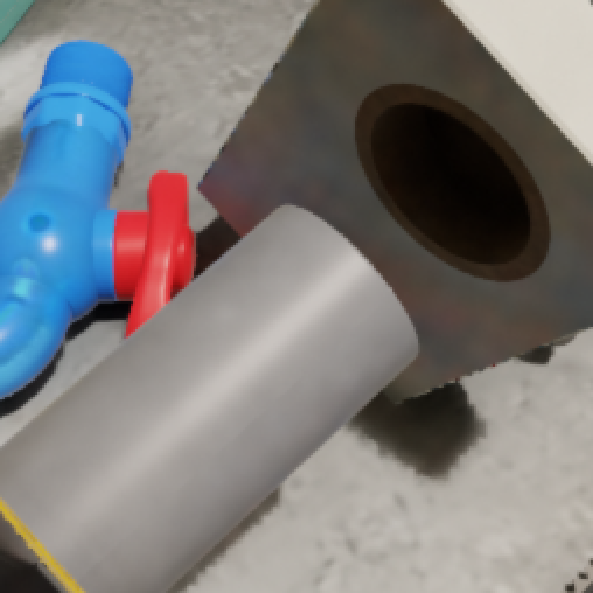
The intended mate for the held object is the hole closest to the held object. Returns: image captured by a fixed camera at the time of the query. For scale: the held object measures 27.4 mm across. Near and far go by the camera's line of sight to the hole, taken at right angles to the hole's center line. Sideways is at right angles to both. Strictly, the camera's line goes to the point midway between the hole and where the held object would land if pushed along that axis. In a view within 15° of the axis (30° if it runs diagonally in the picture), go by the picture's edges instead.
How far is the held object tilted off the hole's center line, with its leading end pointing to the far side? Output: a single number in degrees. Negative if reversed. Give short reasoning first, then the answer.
If it were straight, the held object would be seen about 64° from end-on
It's seen about 74° from end-on
Its rear end leans 74 - 64 = 10° to the far side, so its leading end points to the near side
So: -10

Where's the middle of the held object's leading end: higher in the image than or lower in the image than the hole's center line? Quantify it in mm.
0.0 mm

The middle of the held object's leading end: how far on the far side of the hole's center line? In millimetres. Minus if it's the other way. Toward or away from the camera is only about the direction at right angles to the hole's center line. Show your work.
Leading end at (346, 282), hole at (446, 187)
Gap along the axis ≈ 21.3 mm
Pushed straight in, it lands at (443, 190)
Its miss has a component of 4.1 px to the far side
Scale that way ≈ 3.87 px/mm
Offset = 4.1 / 3.87 = 1.1 mm
So: 1.1

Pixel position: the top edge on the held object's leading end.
(278, 208)

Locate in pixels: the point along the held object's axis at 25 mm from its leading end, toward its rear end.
(209, 405)

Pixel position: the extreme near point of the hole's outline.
(490, 145)

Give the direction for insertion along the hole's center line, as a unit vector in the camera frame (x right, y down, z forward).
[0.68, -0.63, 0.37]

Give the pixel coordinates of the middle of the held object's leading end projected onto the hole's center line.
(348, 280)
